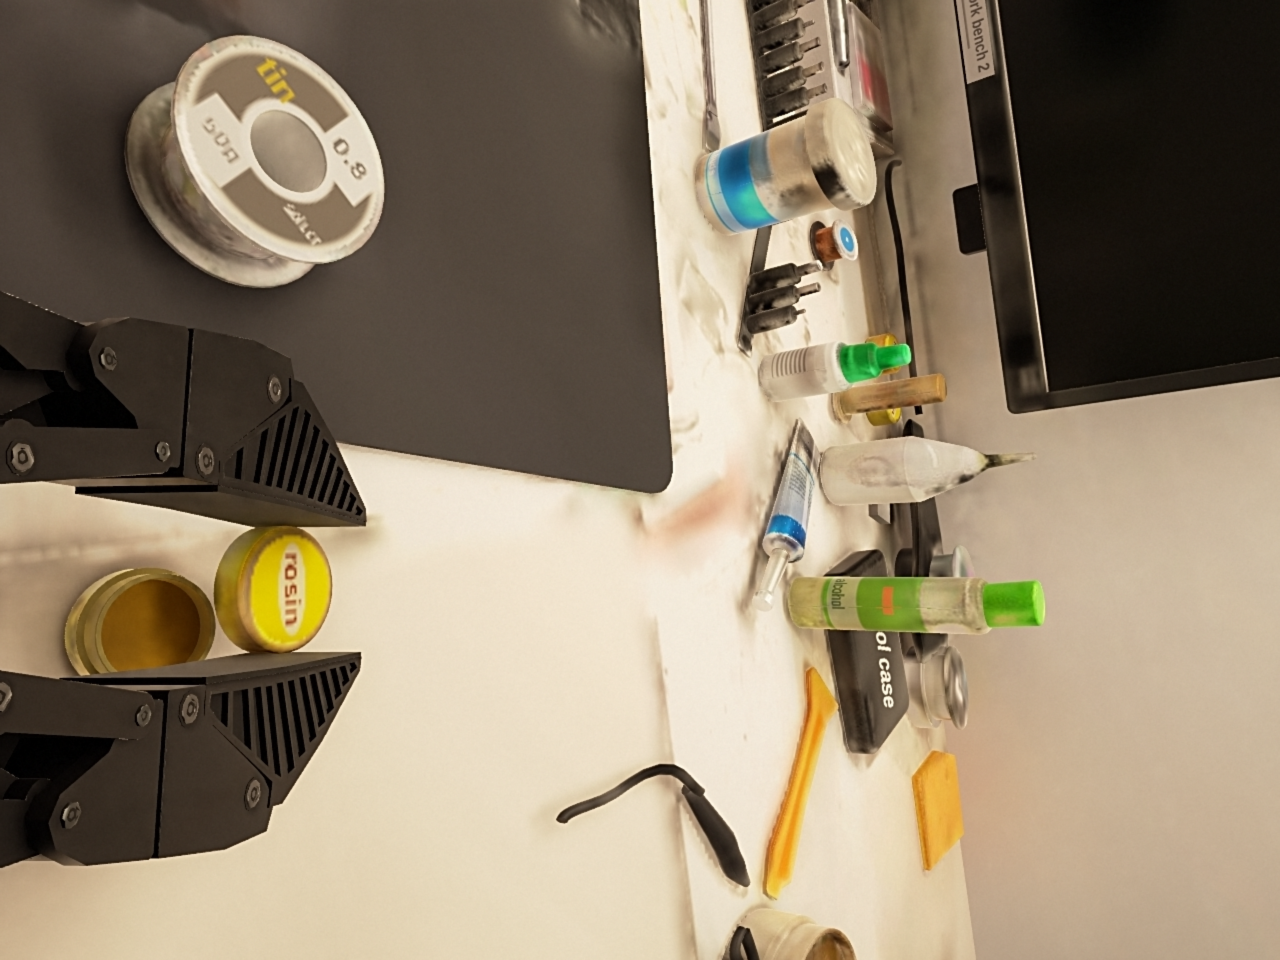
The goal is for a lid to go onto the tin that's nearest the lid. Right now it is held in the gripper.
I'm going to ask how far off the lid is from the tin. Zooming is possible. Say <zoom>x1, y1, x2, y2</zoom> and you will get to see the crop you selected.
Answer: <zoom>0, 370, 360, 730</zoom>
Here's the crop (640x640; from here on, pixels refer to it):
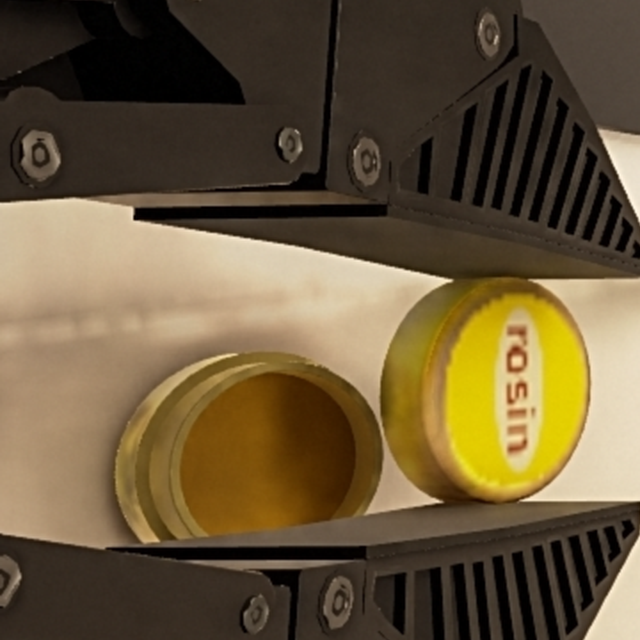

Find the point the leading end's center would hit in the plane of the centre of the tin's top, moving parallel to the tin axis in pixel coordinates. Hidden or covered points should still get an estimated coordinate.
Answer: [405, 393]

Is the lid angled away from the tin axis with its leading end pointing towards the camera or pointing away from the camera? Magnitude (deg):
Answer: 17° towards

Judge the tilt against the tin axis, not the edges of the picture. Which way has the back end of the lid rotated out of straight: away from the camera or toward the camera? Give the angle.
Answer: Away from the camera, 17°

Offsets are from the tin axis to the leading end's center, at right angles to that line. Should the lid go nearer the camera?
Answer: Yes

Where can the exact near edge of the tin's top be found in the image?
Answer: [168, 467]

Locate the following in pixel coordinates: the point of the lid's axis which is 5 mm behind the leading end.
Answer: [500, 389]

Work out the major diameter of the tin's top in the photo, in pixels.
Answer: 220

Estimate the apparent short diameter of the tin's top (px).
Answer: 197

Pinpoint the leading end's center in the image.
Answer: [471, 390]

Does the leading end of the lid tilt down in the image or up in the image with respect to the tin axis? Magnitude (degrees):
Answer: 1° up

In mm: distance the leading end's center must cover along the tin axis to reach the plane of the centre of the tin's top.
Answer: 17.8 mm

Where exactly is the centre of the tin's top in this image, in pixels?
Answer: [282, 462]

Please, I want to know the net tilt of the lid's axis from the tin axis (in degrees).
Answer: 17
